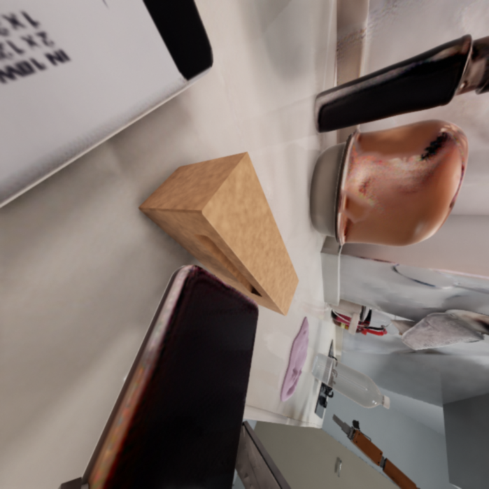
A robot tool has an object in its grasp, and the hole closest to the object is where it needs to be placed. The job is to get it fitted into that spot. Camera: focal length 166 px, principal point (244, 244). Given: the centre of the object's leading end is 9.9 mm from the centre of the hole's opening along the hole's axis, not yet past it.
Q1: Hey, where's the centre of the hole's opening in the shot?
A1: (235, 272)
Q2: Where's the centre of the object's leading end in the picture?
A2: (228, 286)
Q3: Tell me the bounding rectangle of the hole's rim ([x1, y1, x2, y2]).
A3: [191, 233, 263, 297]
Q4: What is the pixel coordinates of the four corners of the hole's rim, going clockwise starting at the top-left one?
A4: (191, 233), (208, 236), (263, 297), (250, 292)
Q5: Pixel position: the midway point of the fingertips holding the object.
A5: (181, 460)
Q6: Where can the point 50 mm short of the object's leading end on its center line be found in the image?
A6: (203, 383)
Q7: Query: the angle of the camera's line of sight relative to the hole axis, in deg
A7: 76°
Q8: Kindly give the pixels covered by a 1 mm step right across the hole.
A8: 1.5
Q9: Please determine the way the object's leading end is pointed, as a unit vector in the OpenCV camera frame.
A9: [0.20, -0.85, 0.49]
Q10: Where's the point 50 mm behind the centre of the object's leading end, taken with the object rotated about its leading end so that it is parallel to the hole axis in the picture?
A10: (181, 372)
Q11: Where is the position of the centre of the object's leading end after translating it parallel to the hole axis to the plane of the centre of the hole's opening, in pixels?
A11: (235, 272)
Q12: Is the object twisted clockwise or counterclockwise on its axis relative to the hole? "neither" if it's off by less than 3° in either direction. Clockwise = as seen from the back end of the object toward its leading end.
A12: counterclockwise
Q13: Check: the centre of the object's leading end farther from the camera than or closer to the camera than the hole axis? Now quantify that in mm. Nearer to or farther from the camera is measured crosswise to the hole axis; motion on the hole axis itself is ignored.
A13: Hard to tell from this view: somewhere between 5.0 mm closer and 6.0 mm farther. I'd look again from closer, or from another side.
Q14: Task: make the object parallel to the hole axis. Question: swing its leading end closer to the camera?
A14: yes
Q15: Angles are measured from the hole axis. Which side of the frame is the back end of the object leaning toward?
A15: Right
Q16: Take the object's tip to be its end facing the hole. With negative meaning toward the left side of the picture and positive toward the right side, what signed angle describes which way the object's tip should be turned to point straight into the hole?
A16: +14°
